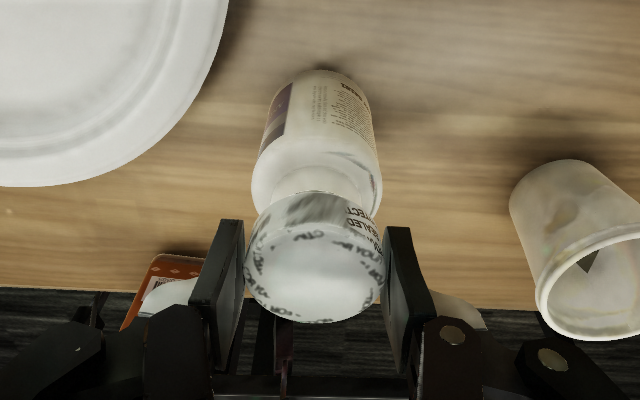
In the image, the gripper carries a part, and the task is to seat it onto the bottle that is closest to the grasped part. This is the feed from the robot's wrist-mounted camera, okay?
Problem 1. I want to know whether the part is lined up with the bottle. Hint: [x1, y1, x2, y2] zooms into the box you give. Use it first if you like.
[230, 100, 420, 290]
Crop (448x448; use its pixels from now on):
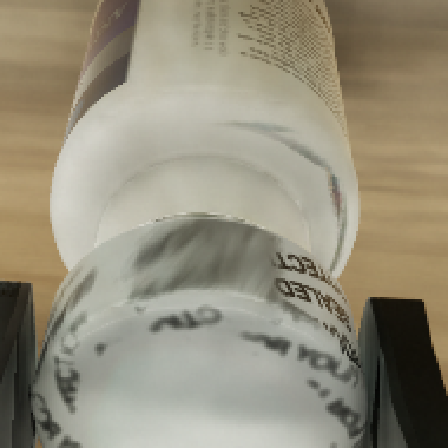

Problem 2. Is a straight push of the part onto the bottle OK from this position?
Yes. It's lined up and straight, so slide it straight on.
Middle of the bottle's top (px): (201, 309)
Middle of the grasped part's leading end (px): (201, 331)
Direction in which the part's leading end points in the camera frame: [0.02, -0.59, 0.80]
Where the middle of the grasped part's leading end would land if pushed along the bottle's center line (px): (202, 311)
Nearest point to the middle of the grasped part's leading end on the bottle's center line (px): (200, 330)
